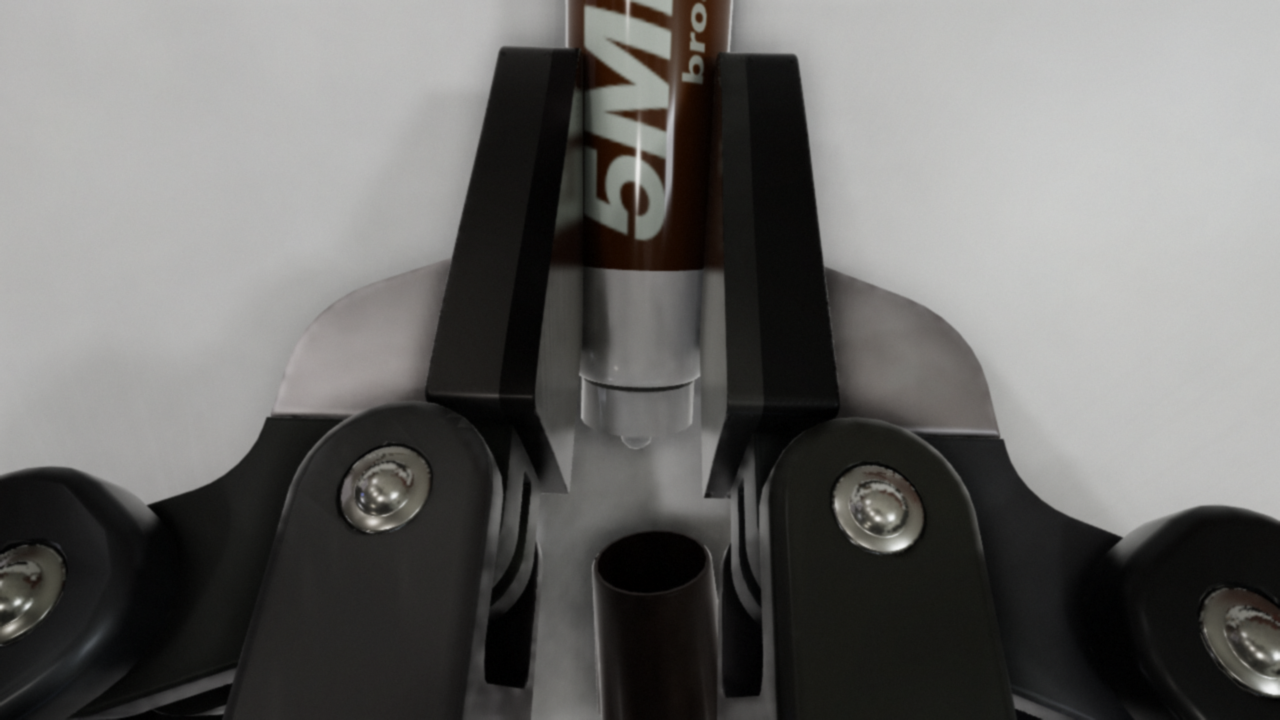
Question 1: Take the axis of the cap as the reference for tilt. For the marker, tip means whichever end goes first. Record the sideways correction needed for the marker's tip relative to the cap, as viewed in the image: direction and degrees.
Right, 7°
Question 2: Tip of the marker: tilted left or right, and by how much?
Left by 7°
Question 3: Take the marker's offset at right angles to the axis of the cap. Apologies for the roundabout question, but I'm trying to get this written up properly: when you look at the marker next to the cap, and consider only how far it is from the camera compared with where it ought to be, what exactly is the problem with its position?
It's too close to the camera
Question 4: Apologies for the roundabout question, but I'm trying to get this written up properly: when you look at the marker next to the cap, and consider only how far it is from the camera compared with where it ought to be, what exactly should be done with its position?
Move it farther from the camera
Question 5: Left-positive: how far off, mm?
1 mm
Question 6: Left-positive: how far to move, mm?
-1 mm
